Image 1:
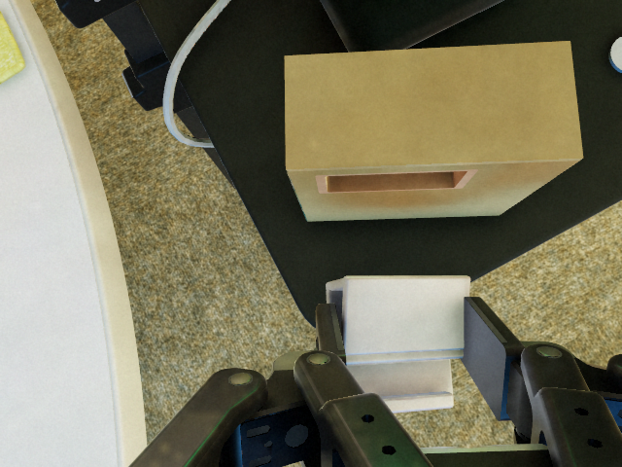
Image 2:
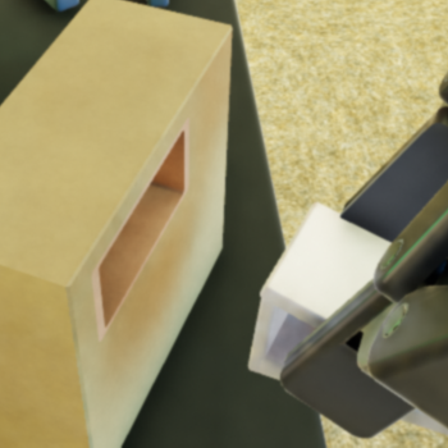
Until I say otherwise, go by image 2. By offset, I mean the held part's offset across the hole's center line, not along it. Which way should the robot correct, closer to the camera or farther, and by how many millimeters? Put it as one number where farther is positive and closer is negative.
-3.2 mm
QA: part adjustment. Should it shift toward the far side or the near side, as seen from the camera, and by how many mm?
Near side, 3.2 mm
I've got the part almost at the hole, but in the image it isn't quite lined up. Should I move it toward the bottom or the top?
top
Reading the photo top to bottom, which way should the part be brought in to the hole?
Toward the top
